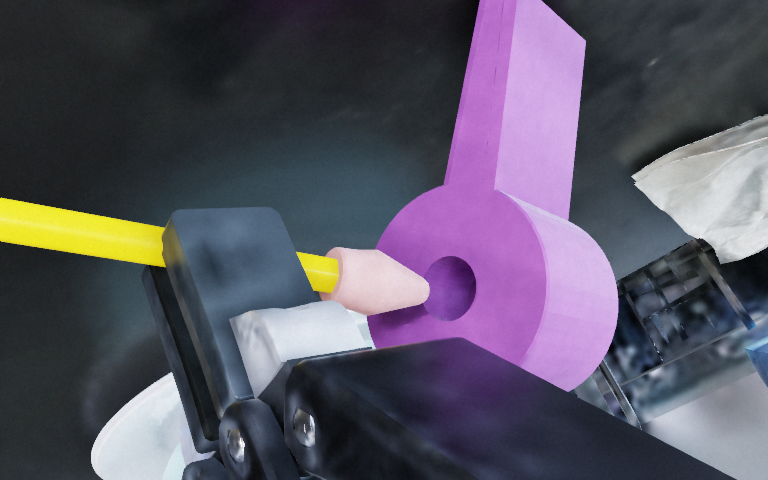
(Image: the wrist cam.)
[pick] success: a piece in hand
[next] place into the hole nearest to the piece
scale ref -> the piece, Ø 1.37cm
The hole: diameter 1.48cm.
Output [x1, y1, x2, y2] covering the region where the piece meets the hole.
[250, 170, 490, 410]
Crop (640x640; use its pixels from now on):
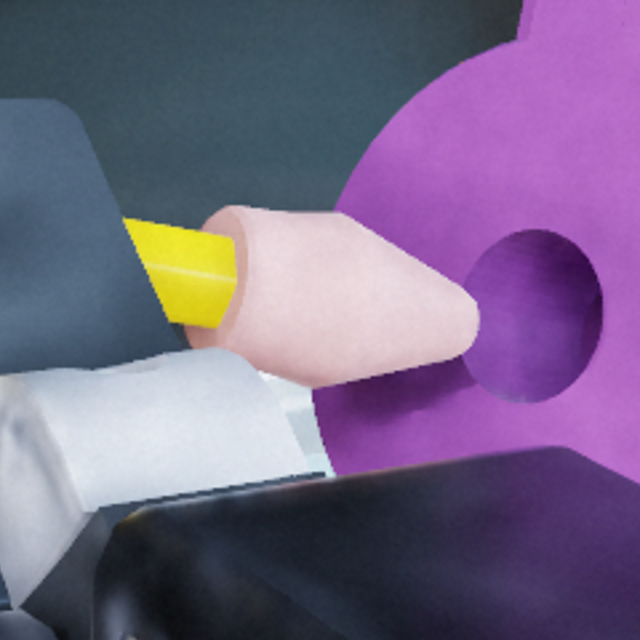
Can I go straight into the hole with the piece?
Not yet. Swing the piece's back end 21° to the near side, pivoting on its leading end. Move the piece 0.0017 m toward the top of the picture and 0.0006 m to the far side. Then guide it straight in.
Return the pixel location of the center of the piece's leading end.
(461, 323)
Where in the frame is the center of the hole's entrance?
(527, 316)
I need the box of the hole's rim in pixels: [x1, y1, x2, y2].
[456, 229, 603, 403]
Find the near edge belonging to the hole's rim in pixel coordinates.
(601, 331)
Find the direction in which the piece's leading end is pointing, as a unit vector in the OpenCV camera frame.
[0.86, 0.17, 0.48]
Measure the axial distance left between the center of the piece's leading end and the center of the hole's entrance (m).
0.0099
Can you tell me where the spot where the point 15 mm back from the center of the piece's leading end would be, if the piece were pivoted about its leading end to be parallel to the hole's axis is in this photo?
(345, 299)
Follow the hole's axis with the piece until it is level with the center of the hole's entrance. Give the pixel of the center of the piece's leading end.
(529, 337)
